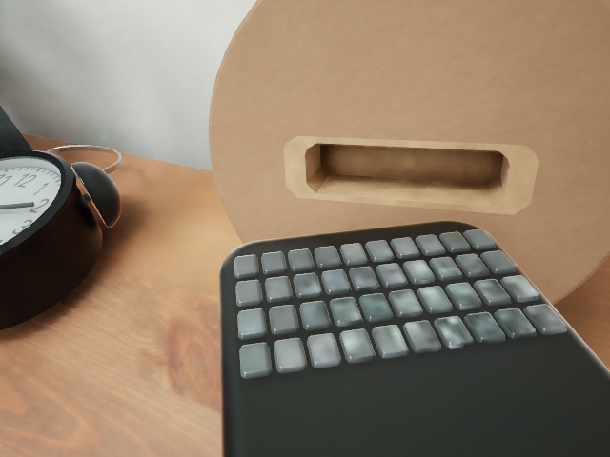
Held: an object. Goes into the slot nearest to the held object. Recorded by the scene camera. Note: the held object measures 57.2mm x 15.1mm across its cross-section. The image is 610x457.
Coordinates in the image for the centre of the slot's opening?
(400, 174)

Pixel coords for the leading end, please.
(350, 249)

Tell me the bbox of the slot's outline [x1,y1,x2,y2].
[305, 143, 509, 205]

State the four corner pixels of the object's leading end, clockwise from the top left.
(236, 238), (460, 214), (451, 258), (242, 283)

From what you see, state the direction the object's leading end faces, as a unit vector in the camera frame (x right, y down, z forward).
[-0.16, -0.55, 0.82]

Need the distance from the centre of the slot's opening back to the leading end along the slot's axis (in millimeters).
44

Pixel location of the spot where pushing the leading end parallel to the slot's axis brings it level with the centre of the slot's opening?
(381, 176)

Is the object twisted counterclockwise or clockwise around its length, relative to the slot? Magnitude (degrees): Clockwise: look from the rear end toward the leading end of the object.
2° clockwise

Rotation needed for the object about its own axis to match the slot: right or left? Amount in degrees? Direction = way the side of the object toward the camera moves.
2° left

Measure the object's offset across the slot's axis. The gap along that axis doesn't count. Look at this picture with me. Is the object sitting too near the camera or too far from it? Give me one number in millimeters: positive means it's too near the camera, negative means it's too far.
-3 mm

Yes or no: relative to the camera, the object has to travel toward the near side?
Yes
